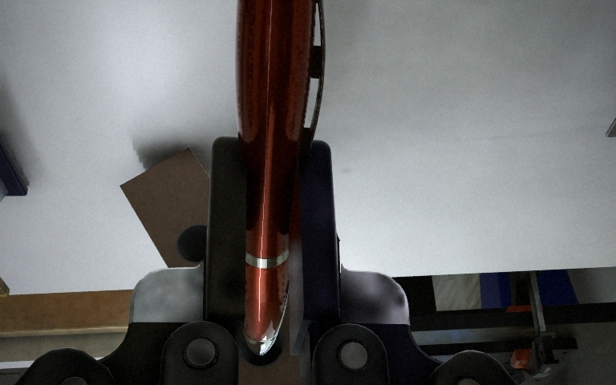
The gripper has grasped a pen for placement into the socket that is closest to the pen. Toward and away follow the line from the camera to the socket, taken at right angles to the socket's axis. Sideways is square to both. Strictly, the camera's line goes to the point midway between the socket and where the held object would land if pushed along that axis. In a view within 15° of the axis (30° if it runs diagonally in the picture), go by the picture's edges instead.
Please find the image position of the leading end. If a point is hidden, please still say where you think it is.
(259, 349)

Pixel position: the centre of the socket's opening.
(260, 343)

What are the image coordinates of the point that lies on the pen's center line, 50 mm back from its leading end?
(262, 253)

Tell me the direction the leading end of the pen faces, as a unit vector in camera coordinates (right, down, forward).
[-0.07, 0.61, 0.79]

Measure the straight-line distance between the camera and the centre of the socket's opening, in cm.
21.4 cm

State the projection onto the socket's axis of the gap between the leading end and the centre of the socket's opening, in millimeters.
3.1 mm

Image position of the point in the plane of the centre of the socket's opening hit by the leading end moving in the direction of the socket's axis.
(260, 352)

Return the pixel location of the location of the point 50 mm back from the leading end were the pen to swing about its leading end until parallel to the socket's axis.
(231, 282)

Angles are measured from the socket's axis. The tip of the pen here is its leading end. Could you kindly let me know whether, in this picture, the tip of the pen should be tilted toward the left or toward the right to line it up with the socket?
The tip should be tilted toward the right.

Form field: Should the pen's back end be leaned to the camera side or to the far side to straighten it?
The back end should be leaned 4.8° to the camera side.

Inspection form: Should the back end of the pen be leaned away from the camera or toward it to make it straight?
The back end should be leaned 4.8° toward the camera.

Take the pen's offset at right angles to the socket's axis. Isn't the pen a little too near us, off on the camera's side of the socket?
Yes

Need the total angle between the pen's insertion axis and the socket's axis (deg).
11.3 degrees
